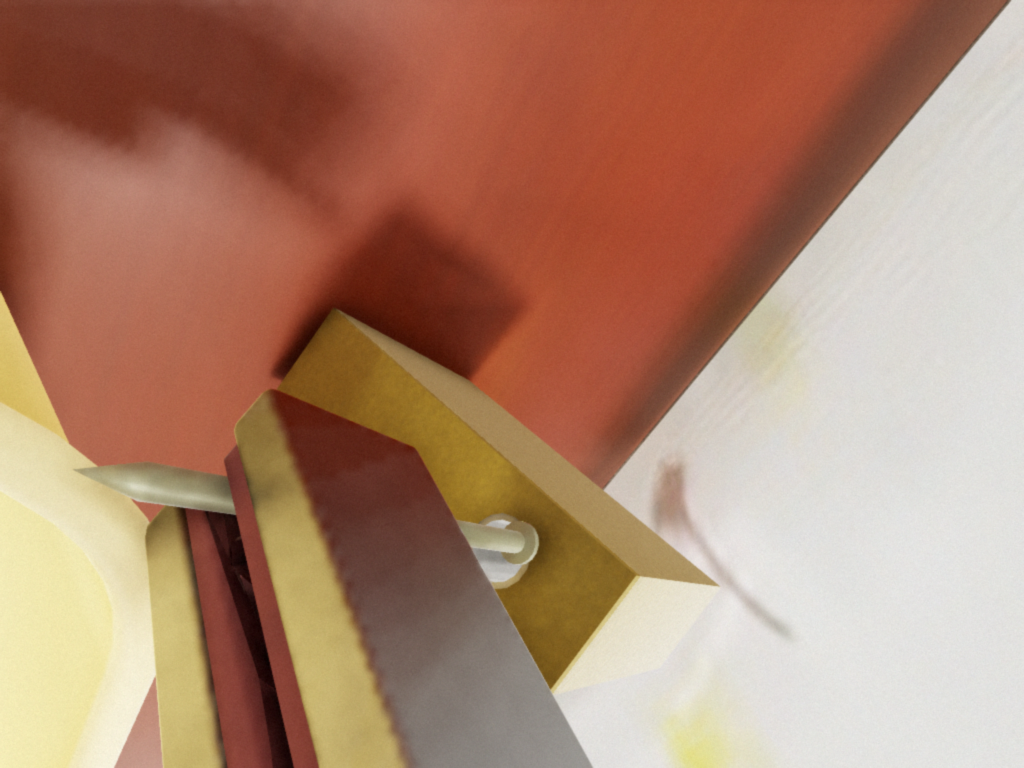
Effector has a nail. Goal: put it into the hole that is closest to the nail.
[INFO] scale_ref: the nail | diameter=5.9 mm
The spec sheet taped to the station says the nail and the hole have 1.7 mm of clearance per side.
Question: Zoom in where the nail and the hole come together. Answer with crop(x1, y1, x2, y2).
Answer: crop(420, 360, 650, 590)
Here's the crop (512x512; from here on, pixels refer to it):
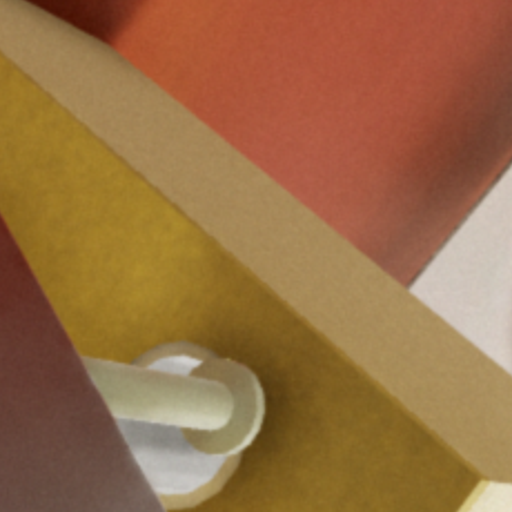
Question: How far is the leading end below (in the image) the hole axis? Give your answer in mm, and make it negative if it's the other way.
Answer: -1.6
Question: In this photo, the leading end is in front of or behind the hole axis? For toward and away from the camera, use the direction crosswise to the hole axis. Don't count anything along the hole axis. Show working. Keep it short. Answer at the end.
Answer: Leading end at [223, 407], hole at [174, 424]
Gap along the axis ≈ 6.2 mm
Pushed straight in, it lands at [266, 414]
Its miss has a component of 89.3 px toward the viewer
Scale that way ≈ 13.03 px/mm
Offset = 89.3 / 13.03 = 6.9 mm
Answer: In front
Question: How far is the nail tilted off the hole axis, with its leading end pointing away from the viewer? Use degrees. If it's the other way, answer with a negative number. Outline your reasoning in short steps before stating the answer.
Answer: If it were straight, the nail would be seen about 28° from end-on
It's seen about 31° from end-on
Its back end leans 31 - 28 = 3° away from the viewer, so its leading end points toward the viewer
Answer: -3
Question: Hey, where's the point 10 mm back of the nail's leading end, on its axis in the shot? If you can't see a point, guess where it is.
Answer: [134, 392]
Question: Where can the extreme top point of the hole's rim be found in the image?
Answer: [185, 355]
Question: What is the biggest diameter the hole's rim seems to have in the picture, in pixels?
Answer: 138
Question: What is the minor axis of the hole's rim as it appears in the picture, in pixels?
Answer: 116
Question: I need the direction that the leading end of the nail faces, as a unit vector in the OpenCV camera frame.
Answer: [0.52, 0.28, 0.81]
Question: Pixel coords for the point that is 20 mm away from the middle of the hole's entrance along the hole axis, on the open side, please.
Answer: [4, 398]
